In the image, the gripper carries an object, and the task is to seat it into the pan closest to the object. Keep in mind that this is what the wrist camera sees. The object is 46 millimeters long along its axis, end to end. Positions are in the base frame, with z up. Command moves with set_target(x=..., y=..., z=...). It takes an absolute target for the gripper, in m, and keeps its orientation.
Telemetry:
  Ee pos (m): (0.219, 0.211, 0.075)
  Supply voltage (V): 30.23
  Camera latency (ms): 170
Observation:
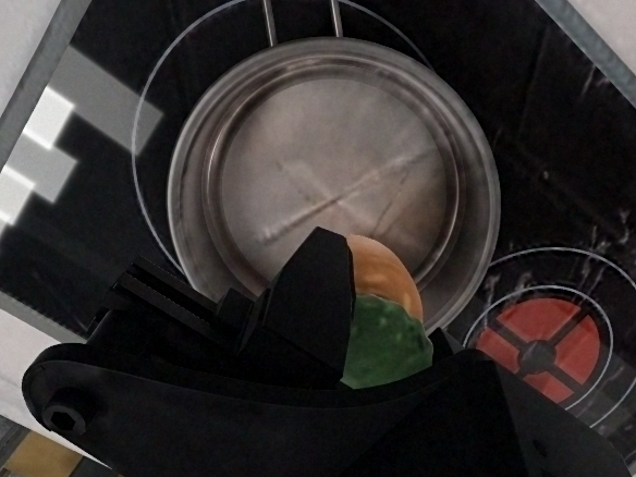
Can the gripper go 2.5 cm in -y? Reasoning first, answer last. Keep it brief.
Now at (0.219, 0.211, 0.075)
Move by (0.000, -0.025, 0.000)
x: 0.219 + 0.000 = 0.219
y: 0.211 - 0.025 = 0.186
z: 0.075 + 0.000 = 0.075
Answer: set_target(x=0.219, y=0.186, z=0.075)
